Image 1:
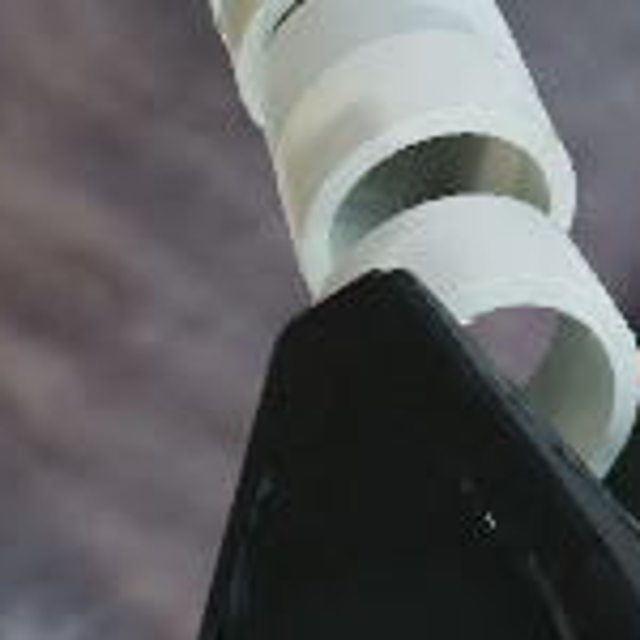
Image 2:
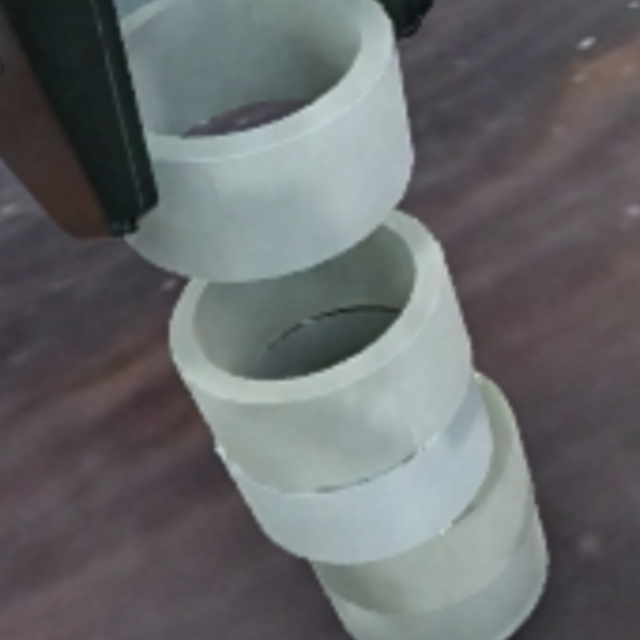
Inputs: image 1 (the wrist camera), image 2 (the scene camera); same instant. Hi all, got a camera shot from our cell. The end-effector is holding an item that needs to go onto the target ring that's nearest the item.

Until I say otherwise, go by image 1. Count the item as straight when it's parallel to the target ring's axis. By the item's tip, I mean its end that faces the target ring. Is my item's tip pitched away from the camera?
Yes.
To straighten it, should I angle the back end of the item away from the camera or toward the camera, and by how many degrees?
Away from the camera, 7.3 degrees
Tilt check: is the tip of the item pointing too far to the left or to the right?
left
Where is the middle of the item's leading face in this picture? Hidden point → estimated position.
(445, 327)
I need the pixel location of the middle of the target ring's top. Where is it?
(441, 227)
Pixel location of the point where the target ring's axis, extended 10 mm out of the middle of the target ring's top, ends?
(477, 324)
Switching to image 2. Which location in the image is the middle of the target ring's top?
(302, 292)
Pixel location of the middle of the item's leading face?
(262, 174)
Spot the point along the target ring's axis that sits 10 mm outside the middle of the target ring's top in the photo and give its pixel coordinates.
(257, 186)
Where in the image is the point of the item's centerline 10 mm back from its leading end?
(231, 57)
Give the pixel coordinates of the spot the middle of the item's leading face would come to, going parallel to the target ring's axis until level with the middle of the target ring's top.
(303, 273)
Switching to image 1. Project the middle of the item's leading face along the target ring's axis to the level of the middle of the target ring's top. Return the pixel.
(413, 235)
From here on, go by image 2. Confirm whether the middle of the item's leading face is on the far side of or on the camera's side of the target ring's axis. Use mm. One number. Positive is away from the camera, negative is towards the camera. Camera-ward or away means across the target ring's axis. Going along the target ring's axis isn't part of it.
2.1
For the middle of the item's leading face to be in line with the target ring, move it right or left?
Left
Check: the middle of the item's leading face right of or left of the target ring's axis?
Right
